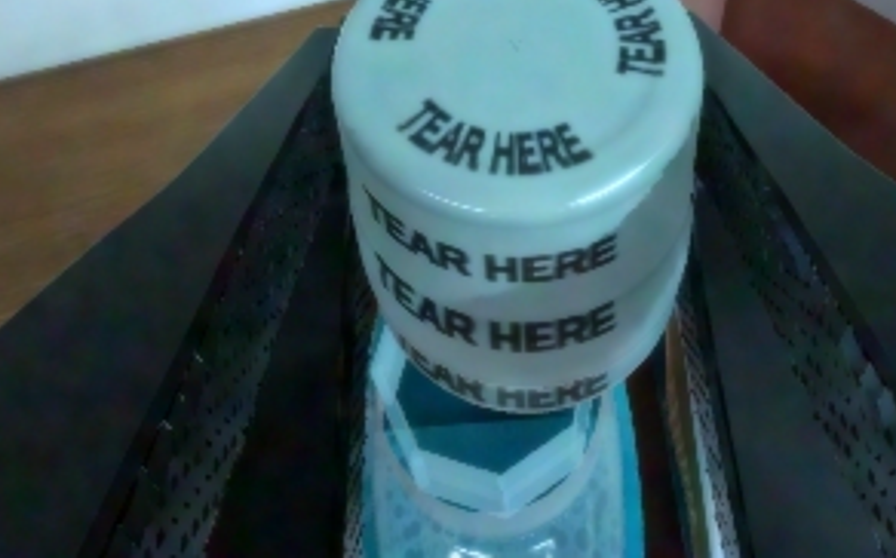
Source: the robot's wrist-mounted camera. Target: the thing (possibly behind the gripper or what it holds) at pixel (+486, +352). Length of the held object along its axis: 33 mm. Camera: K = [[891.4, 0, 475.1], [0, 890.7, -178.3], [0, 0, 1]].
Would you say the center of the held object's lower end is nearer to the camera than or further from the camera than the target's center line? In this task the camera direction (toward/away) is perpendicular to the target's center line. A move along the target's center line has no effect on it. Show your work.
Leading end at [524, 247], target at [486, 352]
Gap along the axis ≈ 18.4 mm
Pushed straight on, it lands at [526, 318]
Its miss has a component of 31.1 px further from the camera
Scale that way ≈ 9.31 px/mm
Offset = 31.1 / 9.31 = 3.3 mm
Answer: Further
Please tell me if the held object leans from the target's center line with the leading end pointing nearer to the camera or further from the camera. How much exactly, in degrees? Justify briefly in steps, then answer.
Leading end at [524, 247]
30 mm back along its center line: [515, 61]
If it were straight, that would be at [518, 83]
The difference has a component of 22.6 px further from the camera
At about 10.24 px/mm, that's 22.6 / 10.24 = 2.2 mm
Its top leans asin(2.2 / 30) = 4° that way, so its leading end points nearer to the camera
Answer: 4 degrees nearer
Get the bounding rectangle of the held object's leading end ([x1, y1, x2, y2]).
[373, 118, 677, 417]
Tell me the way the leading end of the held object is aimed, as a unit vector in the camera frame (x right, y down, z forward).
[0.06, 0.81, 0.59]
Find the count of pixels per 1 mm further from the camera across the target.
9.5
